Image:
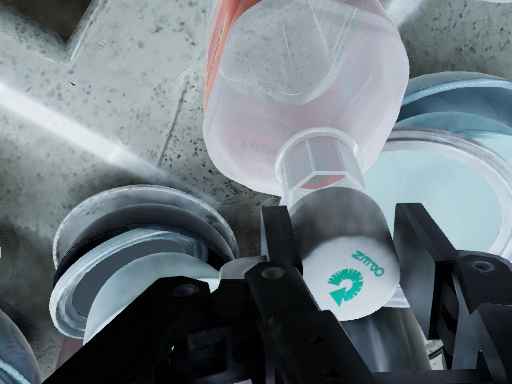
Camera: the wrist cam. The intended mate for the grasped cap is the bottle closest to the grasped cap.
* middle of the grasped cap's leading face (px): (332, 233)
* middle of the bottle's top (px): (326, 203)
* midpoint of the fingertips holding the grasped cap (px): (338, 235)
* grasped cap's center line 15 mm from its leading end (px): (340, 262)
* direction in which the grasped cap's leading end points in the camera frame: [-0.04, -0.48, 0.87]
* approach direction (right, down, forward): [-0.05, -0.60, 0.80]
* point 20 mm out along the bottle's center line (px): (335, 242)
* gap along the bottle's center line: 20 mm
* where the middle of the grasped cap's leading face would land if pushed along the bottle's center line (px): (323, 193)
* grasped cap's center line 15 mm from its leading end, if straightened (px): (340, 267)
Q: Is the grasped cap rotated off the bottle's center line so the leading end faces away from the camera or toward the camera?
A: away
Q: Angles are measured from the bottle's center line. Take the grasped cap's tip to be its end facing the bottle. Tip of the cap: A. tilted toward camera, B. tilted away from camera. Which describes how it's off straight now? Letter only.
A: B
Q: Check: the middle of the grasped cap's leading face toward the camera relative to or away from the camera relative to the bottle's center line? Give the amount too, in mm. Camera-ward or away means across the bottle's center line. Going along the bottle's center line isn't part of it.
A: toward, 4 mm
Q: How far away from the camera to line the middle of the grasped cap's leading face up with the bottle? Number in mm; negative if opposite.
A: 4
